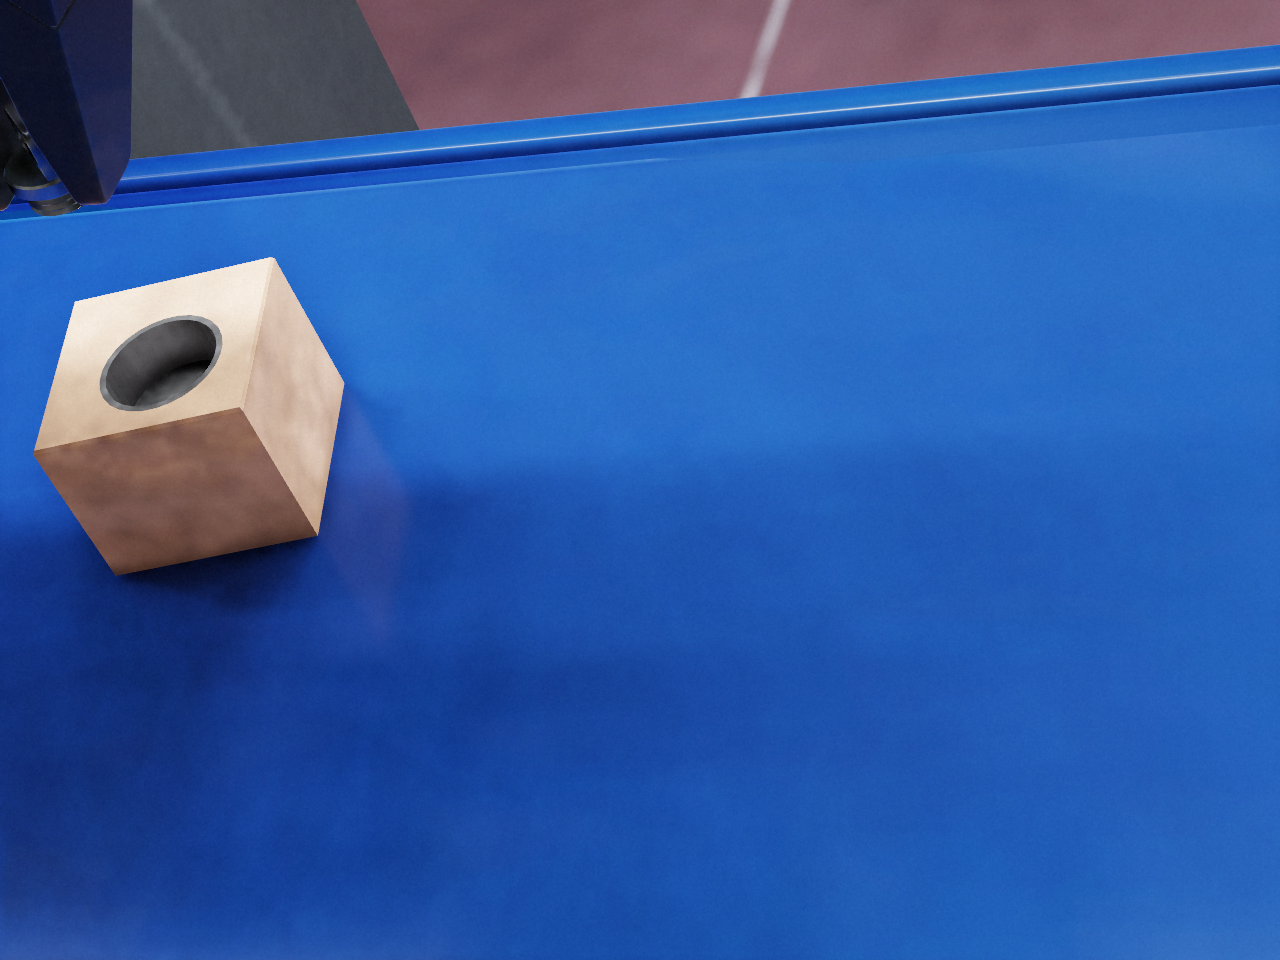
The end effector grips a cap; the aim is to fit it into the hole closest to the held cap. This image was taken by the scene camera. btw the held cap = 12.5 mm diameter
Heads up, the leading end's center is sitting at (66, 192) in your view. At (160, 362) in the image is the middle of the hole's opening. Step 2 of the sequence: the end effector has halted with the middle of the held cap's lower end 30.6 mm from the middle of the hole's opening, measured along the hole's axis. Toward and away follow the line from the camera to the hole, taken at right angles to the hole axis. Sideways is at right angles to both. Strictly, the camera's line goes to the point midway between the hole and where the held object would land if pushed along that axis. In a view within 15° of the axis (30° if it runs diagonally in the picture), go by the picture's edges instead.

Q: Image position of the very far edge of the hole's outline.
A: (142, 332)
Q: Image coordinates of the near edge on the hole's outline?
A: (179, 393)
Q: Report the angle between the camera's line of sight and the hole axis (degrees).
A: 54
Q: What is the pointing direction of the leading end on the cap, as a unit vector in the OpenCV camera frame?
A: [0.26, 0.68, 0.69]
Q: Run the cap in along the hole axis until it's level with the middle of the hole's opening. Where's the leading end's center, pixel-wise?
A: (165, 352)
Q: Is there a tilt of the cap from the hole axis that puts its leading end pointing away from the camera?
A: Yes
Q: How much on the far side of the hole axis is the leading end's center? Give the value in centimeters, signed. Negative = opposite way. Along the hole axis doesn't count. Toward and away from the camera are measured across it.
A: +0.15
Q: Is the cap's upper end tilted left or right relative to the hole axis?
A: Right
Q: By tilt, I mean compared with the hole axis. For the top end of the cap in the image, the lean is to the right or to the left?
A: right
